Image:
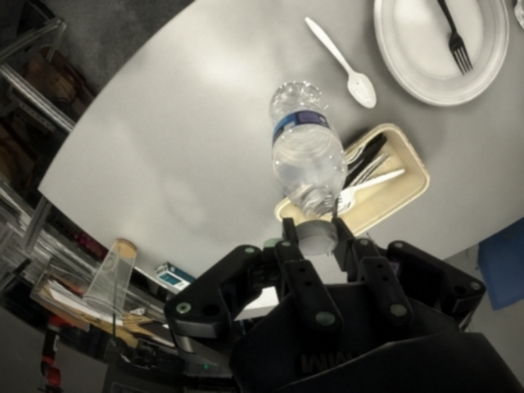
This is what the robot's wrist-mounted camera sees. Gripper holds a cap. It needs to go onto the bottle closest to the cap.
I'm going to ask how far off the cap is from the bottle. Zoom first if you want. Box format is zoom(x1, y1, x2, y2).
zoom(270, 160, 370, 260)
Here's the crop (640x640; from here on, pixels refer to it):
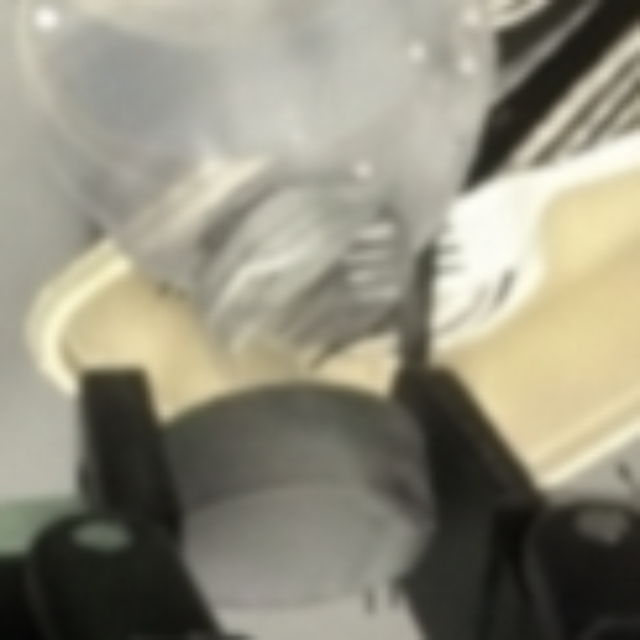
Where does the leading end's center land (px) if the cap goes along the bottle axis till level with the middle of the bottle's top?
[268, 377]
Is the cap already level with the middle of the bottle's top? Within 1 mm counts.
no
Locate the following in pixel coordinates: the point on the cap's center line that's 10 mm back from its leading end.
[289, 538]
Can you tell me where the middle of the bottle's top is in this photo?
[314, 328]
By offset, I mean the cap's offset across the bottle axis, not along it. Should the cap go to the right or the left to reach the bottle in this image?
The right
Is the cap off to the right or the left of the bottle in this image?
The left
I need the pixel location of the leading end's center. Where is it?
[279, 451]
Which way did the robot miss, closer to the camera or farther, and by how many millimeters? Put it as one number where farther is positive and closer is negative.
+6.3 mm
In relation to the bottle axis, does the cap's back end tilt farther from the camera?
yes
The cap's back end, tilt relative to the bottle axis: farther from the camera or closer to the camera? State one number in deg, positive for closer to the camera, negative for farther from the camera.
-11
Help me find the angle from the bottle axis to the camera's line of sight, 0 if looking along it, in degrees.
46
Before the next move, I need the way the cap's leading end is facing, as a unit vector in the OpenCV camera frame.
[0.01, -0.80, 0.60]
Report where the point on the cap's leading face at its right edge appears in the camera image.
[421, 430]
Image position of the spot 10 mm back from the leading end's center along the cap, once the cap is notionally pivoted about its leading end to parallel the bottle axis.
[290, 528]
